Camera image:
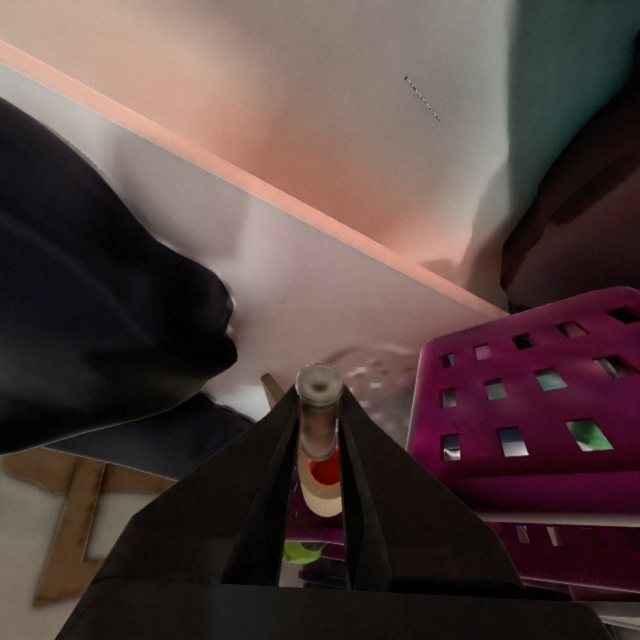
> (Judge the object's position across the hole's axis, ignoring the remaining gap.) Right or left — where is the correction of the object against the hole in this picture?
Right

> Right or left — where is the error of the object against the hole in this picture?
Left

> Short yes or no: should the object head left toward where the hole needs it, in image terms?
No

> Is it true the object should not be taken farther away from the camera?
Yes

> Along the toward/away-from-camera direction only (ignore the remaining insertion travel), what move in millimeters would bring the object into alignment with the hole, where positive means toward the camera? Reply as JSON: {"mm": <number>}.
{"mm": 2.5}

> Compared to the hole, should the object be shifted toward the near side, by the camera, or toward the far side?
Toward the near side, 2.5 mm.

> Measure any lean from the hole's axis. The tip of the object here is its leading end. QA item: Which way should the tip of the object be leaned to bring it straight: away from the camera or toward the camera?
The tip should be leaned 3° away from the camera.

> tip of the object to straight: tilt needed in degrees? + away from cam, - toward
+3°
